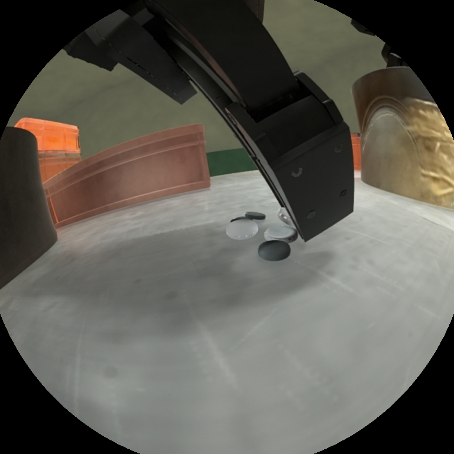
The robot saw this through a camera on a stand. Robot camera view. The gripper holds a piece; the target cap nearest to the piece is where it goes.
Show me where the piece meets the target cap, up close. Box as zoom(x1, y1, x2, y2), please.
zoom(260, 170, 370, 280)
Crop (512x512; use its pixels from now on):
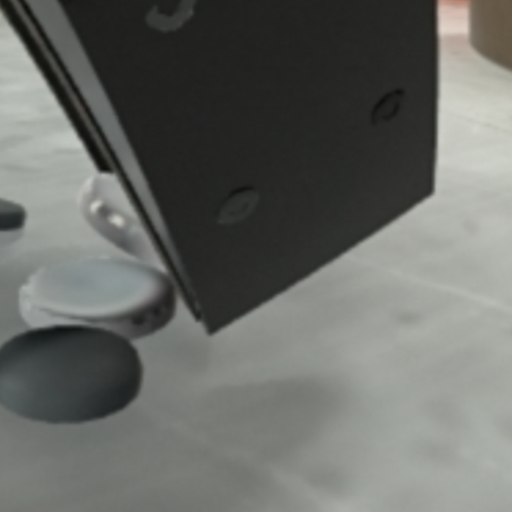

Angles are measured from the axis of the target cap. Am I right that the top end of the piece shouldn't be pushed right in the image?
Yes

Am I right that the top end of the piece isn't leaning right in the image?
No

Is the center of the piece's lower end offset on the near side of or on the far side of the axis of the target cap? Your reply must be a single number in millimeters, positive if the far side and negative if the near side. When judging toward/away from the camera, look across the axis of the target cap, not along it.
-9

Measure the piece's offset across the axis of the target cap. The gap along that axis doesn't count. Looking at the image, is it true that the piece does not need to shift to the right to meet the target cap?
Yes

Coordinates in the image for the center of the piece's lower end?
(161, 236)

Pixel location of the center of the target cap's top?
(98, 284)

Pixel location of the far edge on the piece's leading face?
(156, 207)

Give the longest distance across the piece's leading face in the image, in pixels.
183 px

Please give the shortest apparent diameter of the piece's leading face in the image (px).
56 px

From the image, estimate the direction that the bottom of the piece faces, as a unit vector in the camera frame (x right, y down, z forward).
[-0.25, 0.85, 0.46]

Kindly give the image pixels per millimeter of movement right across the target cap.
8.2

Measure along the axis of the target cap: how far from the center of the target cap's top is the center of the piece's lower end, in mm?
9 mm

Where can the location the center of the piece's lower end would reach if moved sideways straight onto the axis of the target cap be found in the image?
(96, 209)

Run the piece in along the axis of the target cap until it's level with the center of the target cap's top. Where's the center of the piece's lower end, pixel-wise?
(160, 317)

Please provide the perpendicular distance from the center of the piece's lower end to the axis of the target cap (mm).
11 mm
